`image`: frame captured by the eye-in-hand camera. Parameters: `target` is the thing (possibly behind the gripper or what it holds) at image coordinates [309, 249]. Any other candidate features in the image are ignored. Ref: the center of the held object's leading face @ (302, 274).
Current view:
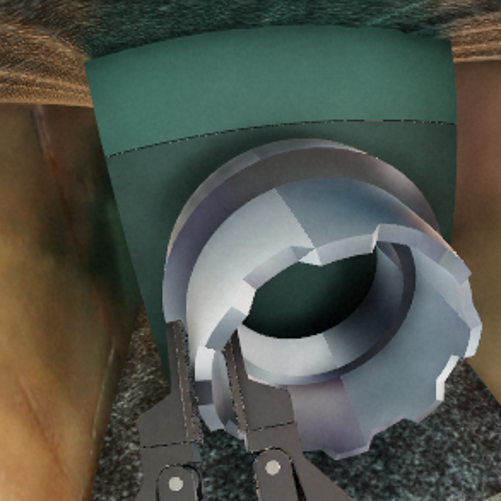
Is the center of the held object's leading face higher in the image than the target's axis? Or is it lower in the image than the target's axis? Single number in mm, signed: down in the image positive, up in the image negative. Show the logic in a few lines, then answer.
Leading end at (302, 274), target at (309, 249)
Gap along the axis ≈ 16.8 mm
Pushed straight on, it lands at (293, 260)
Its miss has a component of 11.0 px down in the image
Scale that way ≈ 1.93 px/mm
Offset = 11.0 / 1.93 = 5.7 mm
Final answer: 5.7
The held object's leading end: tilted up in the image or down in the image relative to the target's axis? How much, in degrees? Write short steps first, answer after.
Leading end at (302, 274)
50 mm back along its center line: (339, 349)
If it were straight, that would be at (338, 340)
The difference has a component of 10.2 px down in the image
At about 2.56 px/mm, that's 10.2 / 2.56 = 4.0 mm
Its tail end leans asin(4.0 / 50) = 5° that way, so its leading end points up in the image
Final answer: 5 degrees up
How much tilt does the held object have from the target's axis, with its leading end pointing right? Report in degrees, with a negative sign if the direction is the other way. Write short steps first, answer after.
Leading end at (302, 274)
50 mm back along its center line: (339, 349)
If it were straight, that would be at (338, 340)
The difference has a component of 3.0 px right
At about 2.76 px/mm, that's 3.0 / 2.76 = 1.1 mm
Its tail end leans asin(1.1 / 50) = 1° that way, so its leading end points left
Final answer: -1
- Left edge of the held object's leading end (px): (166, 275)
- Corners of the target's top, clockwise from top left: (81, 56), (450, 38), (421, 383), (179, 422)
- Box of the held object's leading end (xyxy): [166, 138, 417, 371]
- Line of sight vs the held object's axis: 34 degrees
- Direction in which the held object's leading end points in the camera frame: [-0.03, -0.61, 0.79]
